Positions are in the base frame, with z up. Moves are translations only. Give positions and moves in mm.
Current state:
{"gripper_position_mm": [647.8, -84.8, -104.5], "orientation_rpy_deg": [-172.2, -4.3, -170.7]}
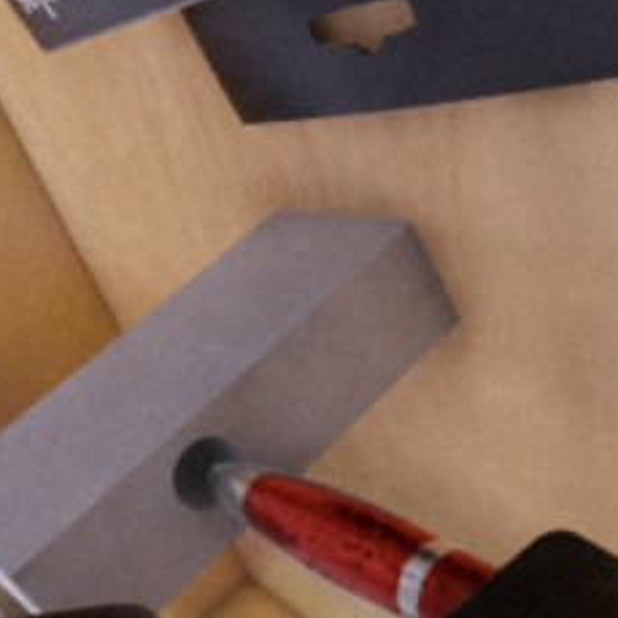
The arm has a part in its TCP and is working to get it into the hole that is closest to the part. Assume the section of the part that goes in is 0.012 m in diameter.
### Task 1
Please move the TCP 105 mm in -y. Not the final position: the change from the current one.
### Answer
[0.0, -105.0, 0.0]
